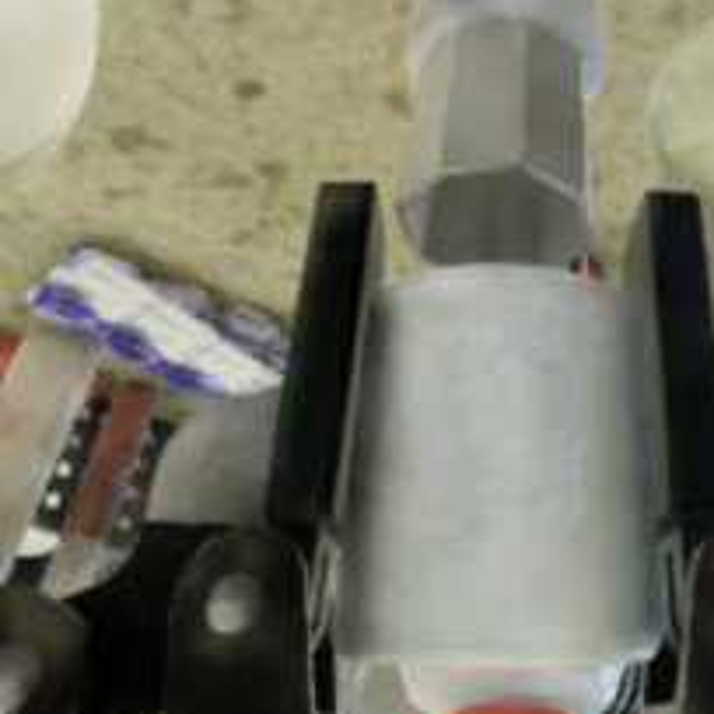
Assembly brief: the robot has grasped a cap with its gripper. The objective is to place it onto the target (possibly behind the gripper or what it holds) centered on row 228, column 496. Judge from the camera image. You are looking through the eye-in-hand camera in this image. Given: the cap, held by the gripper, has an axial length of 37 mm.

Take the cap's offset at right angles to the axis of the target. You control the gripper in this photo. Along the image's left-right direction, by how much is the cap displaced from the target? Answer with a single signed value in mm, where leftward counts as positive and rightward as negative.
-2 mm
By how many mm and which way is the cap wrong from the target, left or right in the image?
2 mm right
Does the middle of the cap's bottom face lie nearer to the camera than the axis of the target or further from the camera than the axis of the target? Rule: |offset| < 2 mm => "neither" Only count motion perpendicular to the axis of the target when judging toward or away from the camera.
Nearer
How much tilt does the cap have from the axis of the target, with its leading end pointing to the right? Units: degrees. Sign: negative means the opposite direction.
-1
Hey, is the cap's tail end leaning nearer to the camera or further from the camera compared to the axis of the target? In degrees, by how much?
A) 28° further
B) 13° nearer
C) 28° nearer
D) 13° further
D
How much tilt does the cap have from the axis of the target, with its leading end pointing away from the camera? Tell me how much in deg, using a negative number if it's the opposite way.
-13
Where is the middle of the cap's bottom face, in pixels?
[504, 312]
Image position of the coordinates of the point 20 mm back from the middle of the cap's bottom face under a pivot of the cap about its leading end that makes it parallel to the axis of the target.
[496, 470]
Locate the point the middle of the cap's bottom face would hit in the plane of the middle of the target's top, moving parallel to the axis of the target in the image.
[510, 200]
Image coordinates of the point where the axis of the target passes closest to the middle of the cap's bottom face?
[489, 339]
